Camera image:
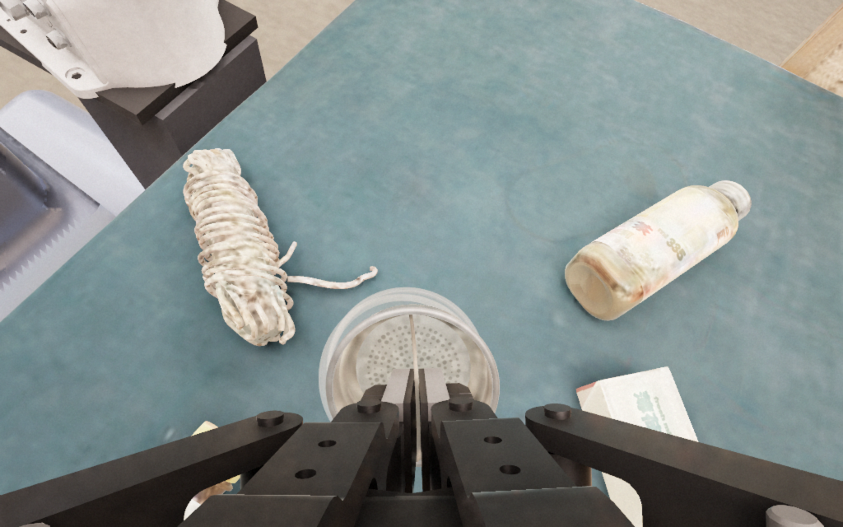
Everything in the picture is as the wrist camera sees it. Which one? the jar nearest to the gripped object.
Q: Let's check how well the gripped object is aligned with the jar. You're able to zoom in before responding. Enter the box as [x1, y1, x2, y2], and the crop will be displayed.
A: [250, 170, 600, 520]
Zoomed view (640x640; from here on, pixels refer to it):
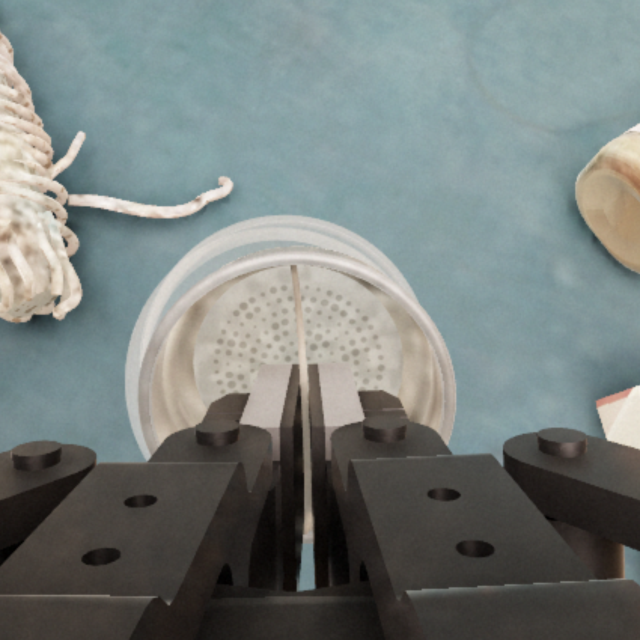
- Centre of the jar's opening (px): (290, 348)
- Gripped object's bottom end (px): (298, 363)
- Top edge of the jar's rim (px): (291, 223)
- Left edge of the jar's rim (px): (154, 344)
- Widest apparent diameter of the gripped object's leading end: 239 px
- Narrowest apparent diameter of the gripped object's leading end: 220 px
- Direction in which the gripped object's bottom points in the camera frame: [0.00, -0.22, 0.98]
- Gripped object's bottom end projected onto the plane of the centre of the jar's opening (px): (290, 380)
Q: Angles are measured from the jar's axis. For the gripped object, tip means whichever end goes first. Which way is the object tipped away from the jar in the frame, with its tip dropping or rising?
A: rising
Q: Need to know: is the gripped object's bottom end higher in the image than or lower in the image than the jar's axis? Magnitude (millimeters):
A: Lower, 6 mm
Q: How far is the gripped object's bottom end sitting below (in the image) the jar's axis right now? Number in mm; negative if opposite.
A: +6
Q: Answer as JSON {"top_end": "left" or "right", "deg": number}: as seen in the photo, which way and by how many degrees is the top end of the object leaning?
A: {"top_end": "left", "deg": 5.7}
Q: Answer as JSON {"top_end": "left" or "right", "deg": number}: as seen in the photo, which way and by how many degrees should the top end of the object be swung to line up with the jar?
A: {"top_end": "right", "deg": 5.7}
